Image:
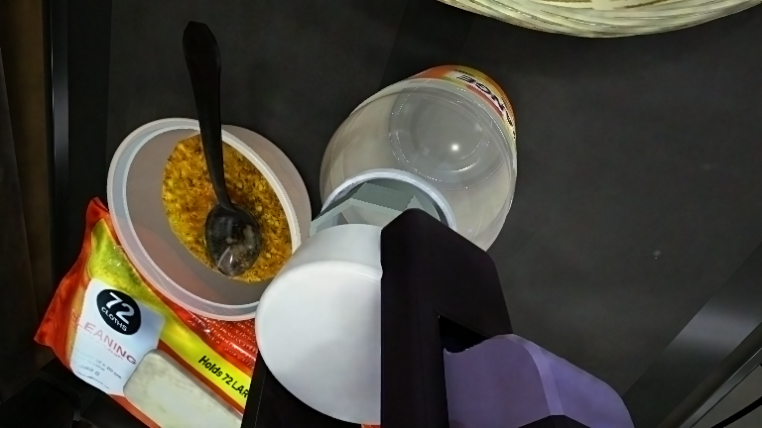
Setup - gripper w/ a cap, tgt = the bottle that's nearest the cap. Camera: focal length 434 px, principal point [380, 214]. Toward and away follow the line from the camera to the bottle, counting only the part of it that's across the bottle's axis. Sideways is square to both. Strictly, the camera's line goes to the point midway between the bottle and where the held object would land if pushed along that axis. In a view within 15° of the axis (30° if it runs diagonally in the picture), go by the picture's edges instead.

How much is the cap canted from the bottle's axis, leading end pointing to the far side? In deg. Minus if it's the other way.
0
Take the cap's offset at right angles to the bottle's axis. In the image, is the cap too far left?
No
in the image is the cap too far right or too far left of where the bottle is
too far right
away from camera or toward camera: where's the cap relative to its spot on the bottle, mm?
away from camera, 1 mm
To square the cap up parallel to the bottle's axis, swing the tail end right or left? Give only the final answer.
Left
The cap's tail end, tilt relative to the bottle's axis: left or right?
Right
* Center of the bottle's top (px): [366, 263]
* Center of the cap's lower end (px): [367, 302]
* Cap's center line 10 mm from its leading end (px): [352, 337]
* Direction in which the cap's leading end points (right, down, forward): [0.23, -0.41, 0.88]
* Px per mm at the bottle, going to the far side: 4.0
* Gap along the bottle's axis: 9 mm
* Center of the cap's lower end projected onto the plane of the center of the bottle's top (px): [381, 278]
